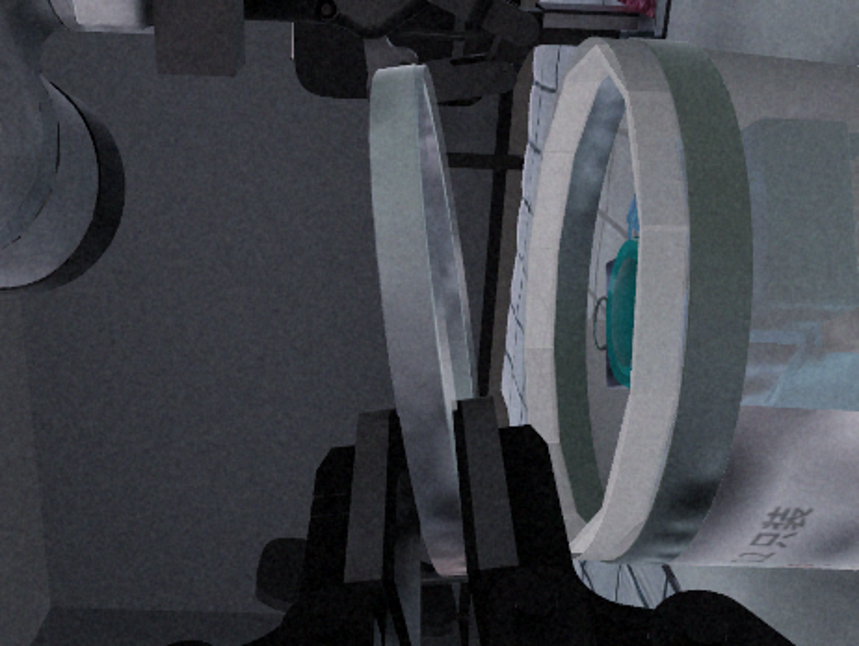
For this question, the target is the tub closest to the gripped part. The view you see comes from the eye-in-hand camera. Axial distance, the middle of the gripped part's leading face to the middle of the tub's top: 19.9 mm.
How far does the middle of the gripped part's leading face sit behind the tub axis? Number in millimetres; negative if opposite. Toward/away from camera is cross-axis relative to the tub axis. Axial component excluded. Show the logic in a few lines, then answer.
Leading end at (461, 319), tub at (568, 297)
Gap along the axis ≈ 19.9 mm
Pushed straight on, it lands at (557, 323)
Its miss has a component of 10.2 px away from the viewer
Scale that way ≈ 1.07 px/mm
Offset = 10.2 / 1.07 = 9.5 mm
Answer: 9.5
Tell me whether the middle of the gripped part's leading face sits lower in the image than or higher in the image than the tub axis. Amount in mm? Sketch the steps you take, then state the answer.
Leading end at (461, 319), tub at (568, 297)
Gap along the axis ≈ 19.9 mm
Pushed straight on, it lands at (557, 323)
Its miss has a component of 26.0 px toward the bottom of the picture
Scale that way ≈ 4.98 px/mm
Offset = 26.0 / 4.98 = 5.2 mm
Answer: 5.2 mm lower
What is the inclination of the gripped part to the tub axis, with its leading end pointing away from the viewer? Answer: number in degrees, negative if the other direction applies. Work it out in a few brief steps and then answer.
If it were straight, the gripped part would be seen about 84° from end-on
It's seen about 93° from end-on
Its back end leans 93 - 84 = 9° away from the viewer, so its leading end points toward the viewer
Answer: -9
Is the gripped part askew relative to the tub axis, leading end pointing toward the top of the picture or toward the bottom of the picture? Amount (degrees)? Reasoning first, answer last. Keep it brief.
Leading end at (461, 319)
10 mm back along its center line: (413, 325)
If it were straight, that would be at (412, 318)
The difference has a component of 7.9 px toward the bottom of the picture
At about 4.84 px/mm, that's 7.9 / 4.84 = 1.6 mm
Its back end leans asin(1.6 / 10) = 9° that way, so its leading end points toward the top of the picture
Answer: 9° up
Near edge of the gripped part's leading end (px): (447, 332)
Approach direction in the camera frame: [1.00, 0.03, 0.02]
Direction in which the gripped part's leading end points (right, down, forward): [0.98, -0.12, -0.13]
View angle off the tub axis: 78°
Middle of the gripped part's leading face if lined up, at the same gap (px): (467, 293)
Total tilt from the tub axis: 13°
